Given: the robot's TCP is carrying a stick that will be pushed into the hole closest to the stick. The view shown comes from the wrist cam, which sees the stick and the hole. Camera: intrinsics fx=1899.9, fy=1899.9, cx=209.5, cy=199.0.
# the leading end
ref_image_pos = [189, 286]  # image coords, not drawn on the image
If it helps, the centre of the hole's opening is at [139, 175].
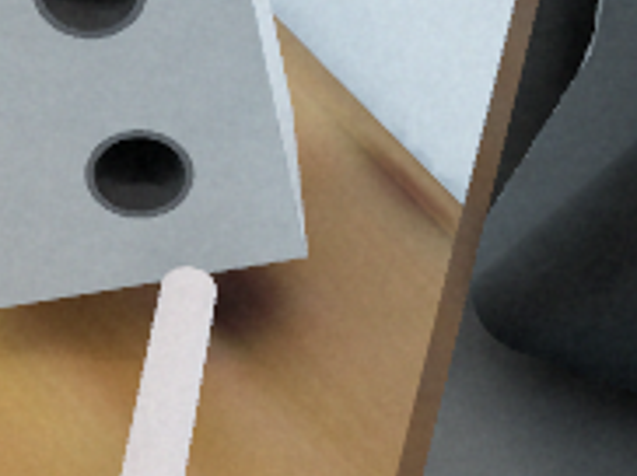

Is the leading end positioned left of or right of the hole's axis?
Right
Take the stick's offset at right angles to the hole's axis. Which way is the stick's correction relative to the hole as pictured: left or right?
Left
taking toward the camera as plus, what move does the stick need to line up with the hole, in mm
-2 mm
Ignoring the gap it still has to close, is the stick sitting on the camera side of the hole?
Yes
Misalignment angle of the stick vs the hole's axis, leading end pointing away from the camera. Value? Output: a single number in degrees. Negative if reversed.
+1
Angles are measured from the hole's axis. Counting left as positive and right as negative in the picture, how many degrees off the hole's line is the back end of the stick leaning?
8°
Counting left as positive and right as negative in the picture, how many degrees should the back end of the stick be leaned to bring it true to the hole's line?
-8°
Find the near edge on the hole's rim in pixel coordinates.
[139, 137]
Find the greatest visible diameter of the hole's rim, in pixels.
92 px
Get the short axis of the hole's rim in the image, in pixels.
74 px
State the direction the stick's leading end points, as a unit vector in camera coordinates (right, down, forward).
[0.11, -0.58, 0.81]
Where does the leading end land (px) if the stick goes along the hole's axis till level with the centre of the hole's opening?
[186, 165]
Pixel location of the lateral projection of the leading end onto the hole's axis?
[138, 297]
